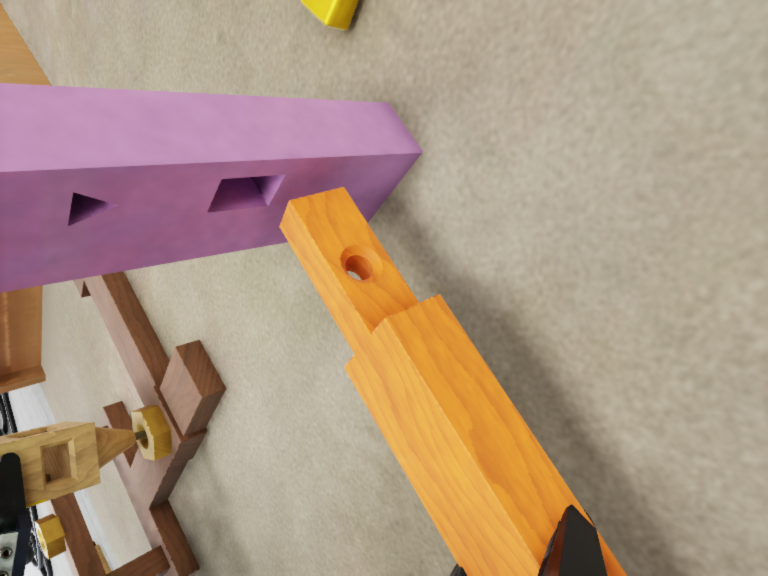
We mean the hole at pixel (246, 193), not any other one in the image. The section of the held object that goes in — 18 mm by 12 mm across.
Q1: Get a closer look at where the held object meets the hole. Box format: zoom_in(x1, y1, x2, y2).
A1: zoom_in(170, 130, 470, 430)
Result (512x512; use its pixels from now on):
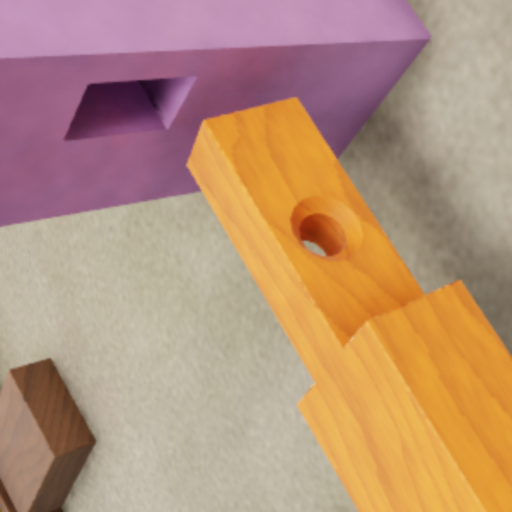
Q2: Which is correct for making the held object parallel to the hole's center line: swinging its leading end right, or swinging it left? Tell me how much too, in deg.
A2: Right, 0.5 degrees
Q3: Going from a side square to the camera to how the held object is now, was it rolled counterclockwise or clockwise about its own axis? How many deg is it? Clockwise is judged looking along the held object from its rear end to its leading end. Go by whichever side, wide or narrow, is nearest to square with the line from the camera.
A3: Clockwise, 33.1 degrees
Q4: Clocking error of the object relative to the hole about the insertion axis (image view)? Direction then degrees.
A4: CCW 10.4 deg
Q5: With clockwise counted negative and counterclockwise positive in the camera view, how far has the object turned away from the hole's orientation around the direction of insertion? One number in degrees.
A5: +10.4°
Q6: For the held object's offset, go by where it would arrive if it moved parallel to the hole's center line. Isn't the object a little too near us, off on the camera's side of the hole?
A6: No
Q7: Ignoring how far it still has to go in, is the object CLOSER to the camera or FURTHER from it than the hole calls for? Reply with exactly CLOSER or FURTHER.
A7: FURTHER
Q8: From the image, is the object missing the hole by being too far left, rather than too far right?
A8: No
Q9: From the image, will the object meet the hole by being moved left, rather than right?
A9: Yes
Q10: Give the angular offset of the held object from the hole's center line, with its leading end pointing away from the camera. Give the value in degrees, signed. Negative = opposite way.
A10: -0.5
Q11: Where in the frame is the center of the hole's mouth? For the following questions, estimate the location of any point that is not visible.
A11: [131, 108]
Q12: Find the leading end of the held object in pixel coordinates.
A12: [241, 130]
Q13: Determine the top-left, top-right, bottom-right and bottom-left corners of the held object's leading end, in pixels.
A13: [201, 119], [297, 95], [276, 139], [185, 164]
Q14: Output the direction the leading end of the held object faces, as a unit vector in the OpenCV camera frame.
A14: [-0.52, -0.81, 0.27]
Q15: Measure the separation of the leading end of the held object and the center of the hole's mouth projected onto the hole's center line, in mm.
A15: 7.1 mm
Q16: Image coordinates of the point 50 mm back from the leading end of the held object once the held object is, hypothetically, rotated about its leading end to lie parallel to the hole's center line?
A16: [398, 389]
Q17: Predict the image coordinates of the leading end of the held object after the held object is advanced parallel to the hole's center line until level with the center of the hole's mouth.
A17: [221, 97]
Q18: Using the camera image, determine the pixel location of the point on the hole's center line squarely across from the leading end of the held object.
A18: [151, 144]
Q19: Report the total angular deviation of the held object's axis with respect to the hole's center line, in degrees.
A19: 0.7 degrees
